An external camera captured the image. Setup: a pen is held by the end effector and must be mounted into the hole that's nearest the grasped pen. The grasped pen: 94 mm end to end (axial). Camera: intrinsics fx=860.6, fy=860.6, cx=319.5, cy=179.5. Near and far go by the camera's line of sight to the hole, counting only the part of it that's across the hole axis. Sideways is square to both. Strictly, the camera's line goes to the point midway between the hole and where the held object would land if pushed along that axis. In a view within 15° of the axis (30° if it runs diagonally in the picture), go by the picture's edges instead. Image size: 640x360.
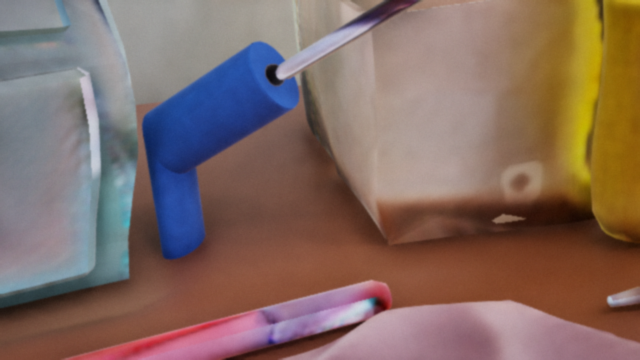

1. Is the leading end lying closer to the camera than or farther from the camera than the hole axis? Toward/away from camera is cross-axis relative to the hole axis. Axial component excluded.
closer
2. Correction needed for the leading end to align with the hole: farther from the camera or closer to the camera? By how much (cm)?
0.40 cm farther
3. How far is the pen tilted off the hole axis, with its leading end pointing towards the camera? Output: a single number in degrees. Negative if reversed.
4
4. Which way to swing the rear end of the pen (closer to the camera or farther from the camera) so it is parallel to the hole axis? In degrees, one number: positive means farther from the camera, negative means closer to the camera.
-4
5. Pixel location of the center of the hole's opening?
[275, 74]
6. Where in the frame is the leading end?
[280, 74]
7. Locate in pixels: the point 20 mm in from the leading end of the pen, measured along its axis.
[343, 35]
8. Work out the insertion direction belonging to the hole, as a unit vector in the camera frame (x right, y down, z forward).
[-0.78, 0.42, 0.46]
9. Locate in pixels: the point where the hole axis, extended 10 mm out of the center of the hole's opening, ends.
[304, 56]
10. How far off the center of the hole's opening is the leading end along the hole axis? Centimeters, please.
0.34 cm
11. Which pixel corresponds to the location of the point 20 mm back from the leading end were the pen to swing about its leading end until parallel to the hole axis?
[341, 35]
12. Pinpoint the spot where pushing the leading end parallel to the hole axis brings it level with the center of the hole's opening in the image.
[270, 80]
